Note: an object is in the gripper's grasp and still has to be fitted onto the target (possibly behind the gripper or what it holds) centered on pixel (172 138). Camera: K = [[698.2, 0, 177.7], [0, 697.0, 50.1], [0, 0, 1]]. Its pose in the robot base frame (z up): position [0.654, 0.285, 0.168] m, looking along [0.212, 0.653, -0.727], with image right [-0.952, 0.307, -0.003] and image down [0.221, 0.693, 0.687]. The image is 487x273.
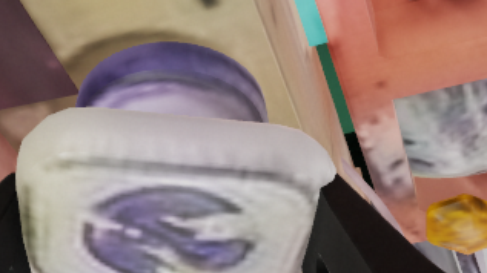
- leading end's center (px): (170, 186)
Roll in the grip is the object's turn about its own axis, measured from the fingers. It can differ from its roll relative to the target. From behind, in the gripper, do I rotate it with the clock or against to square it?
against
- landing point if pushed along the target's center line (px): (171, 125)
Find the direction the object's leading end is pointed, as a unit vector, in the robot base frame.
[0.00, 0.03, -1.00]
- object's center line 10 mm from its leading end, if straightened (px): (170, 240)
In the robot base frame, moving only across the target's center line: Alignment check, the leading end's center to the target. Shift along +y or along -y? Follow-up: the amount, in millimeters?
3 mm +y
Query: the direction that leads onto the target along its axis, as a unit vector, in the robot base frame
[0.00, 0.00, -1.00]
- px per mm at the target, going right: 5.5
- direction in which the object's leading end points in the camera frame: [0.01, -0.67, 0.74]
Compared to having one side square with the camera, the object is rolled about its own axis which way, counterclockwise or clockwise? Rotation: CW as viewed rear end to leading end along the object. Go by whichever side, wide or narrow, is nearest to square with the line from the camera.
clockwise
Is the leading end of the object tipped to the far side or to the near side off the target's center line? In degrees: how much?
1.5° to the far side
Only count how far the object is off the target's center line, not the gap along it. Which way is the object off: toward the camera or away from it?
Toward the camera, 4 mm.
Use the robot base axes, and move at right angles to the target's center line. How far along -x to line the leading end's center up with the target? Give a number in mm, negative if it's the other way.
-1
